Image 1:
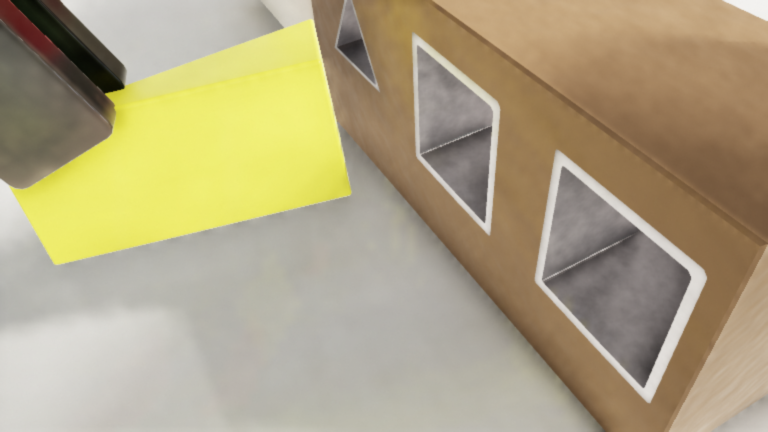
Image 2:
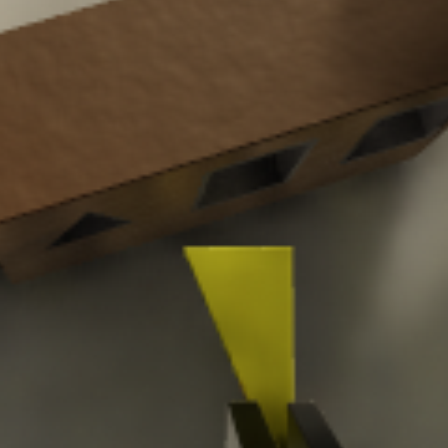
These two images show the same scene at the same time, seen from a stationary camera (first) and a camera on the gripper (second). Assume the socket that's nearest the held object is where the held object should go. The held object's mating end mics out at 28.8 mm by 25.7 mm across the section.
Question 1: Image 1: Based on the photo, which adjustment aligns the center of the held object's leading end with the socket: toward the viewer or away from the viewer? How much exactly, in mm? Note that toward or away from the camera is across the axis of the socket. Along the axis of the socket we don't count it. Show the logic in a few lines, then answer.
Image 1: leading end at x=332, y=105, socket at x=451, y=135
Image 2: leading end at x=238, y=256, socket at x=250, y=177
Let g be the gap along the axis, d the offset away from image 1's camera, and s the offset downward in image 1
s ≈ -14.4 mm
In image 1 it looks 19.9 mm out along the axis: 0.9 g + 0.44 d + 0.03 s = 19.9
In image 2 it looks -9.1 mm across the axis (right is positive): -0.92 d + 0.39 s = -9.1
Solving: g = 20.7 mm, d = 3.8 mm
Answer: 3.8 mm toward

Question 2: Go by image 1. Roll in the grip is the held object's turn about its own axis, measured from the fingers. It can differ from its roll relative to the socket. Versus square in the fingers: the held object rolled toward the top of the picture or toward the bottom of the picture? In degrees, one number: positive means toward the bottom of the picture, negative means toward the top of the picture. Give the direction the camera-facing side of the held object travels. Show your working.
Across its leading end, its midline runs from x=316, y=36 to x=346, y=165
Square in the fingers, that would run from x=317, y=40 to x=345, y=160
So it's rolled about 8° toward the top of the picture
Answer: -8

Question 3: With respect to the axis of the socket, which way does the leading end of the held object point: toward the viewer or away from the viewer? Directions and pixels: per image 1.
toward

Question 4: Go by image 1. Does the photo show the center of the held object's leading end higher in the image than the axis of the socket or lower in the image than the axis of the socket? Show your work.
Leading end at x=332, y=105, socket at x=451, y=135
Gap along the axis ≈ 20.7 mm
Pushed straight in, it lands at x=420, y=73
Its miss has a component of 69.2 px toward the top of the picture
Scale that way ≈ 4.82 px/mm
Offset = 69.2 / 4.82 = 14.4 mm
Answer: higher

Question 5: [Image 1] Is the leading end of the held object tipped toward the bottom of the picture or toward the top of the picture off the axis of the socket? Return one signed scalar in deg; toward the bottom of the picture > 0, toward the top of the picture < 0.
8

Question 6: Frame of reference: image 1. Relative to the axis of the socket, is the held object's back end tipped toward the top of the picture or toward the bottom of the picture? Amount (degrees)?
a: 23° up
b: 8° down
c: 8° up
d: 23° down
c

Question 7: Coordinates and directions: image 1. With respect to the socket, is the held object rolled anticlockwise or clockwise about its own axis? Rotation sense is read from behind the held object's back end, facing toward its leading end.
anticlockwise

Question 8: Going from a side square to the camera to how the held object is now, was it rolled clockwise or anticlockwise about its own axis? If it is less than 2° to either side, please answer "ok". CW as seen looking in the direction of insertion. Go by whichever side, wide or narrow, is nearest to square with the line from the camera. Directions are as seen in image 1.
clockwise

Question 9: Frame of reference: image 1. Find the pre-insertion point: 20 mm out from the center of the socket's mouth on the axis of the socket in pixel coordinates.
x=366, y=169

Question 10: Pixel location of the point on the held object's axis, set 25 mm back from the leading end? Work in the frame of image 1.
x=209, y=131

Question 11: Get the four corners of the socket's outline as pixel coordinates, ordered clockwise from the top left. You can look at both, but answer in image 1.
x=416, y=44, x=493, y=107, x=485, y=224, x=419, y=156

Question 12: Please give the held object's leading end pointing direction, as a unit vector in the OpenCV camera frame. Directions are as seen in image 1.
[0.98, -0.22, 0.03]

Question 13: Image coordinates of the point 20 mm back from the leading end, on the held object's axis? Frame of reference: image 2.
x=238, y=335

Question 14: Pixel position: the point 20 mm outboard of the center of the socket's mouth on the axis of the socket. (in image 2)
x=274, y=247

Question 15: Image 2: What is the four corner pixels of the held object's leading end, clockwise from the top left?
x=183, y=247, x=292, y=245, x=287, y=263, x=193, y=265

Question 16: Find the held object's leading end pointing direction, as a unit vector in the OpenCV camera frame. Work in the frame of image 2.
[0.00, -1.00, 0.00]

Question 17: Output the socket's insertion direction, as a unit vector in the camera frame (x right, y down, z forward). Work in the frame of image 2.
[-0.32, -0.95, 0.05]

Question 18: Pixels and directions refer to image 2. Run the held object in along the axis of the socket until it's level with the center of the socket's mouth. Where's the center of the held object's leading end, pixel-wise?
x=212, y=180
